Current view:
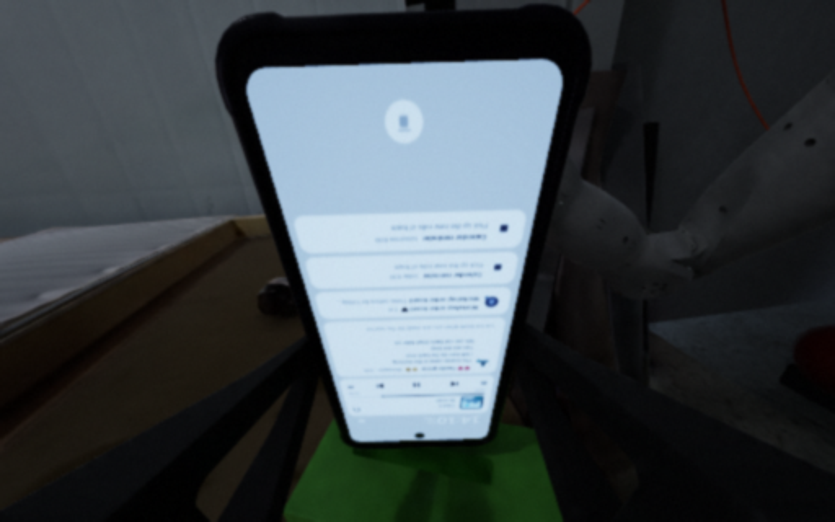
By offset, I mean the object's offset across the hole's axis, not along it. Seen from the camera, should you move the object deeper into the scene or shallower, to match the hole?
Deeper
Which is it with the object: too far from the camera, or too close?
Too close to the camera, 1.7 mm.
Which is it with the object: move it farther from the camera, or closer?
Move it farther from the camera, 1.7 mm.
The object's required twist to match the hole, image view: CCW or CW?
CW
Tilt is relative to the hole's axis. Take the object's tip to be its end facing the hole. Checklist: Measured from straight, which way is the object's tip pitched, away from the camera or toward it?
The tip is pitched 8° away from the camera.
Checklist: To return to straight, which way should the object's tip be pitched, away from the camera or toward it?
The tip should be pitched 8° toward the camera.
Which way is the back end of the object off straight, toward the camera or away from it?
Toward the camera, by 8°.
